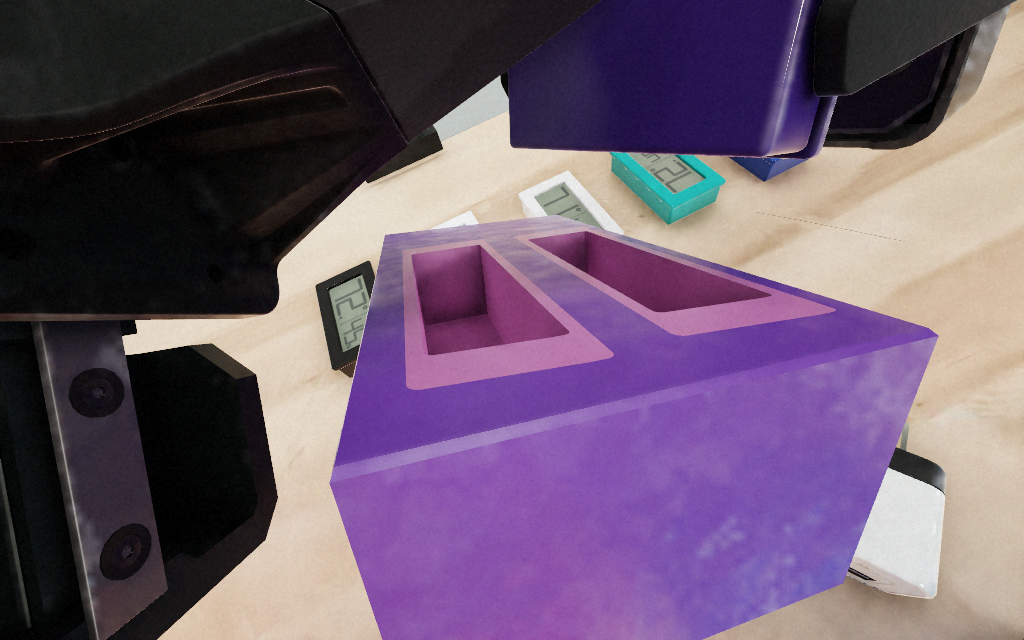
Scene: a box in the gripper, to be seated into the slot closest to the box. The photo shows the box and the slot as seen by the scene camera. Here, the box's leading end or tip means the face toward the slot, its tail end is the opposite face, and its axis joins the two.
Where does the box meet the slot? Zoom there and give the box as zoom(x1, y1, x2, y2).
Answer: zoom(470, 0, 980, 510)
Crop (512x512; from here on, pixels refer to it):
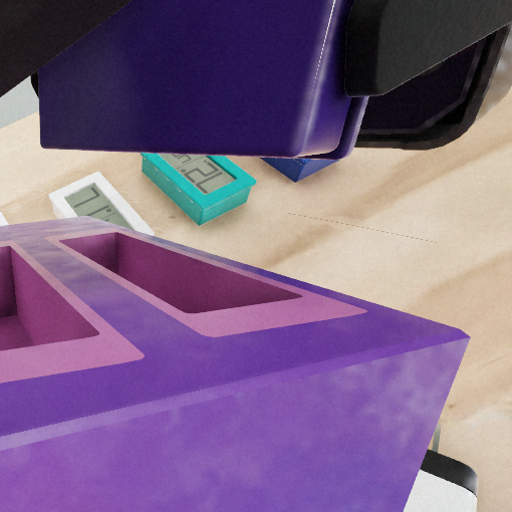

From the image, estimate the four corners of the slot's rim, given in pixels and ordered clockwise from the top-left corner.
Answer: [55, 239], [116, 231], [305, 296], [193, 317]

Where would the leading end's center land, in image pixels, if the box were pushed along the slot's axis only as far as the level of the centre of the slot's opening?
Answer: [153, 256]

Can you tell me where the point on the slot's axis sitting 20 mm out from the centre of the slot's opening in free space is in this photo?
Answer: [143, 151]

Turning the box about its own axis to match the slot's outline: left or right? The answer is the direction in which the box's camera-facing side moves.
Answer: left

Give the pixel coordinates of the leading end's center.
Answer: [156, 155]

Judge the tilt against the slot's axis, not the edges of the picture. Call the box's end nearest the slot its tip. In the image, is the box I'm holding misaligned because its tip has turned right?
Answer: No

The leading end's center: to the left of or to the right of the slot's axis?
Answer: right

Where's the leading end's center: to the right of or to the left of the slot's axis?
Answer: right

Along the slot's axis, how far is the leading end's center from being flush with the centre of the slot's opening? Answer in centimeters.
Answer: 1.91 cm

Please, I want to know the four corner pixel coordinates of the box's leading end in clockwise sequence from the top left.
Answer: [37, 153], [85, 150], [351, 159], [303, 167]

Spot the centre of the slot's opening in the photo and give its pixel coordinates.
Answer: [140, 259]

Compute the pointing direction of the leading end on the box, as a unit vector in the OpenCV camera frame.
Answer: [0.03, 0.89, 0.45]

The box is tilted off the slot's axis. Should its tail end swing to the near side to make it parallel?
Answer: no

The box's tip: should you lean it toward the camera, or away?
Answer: toward

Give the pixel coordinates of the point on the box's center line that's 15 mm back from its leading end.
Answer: [165, 60]
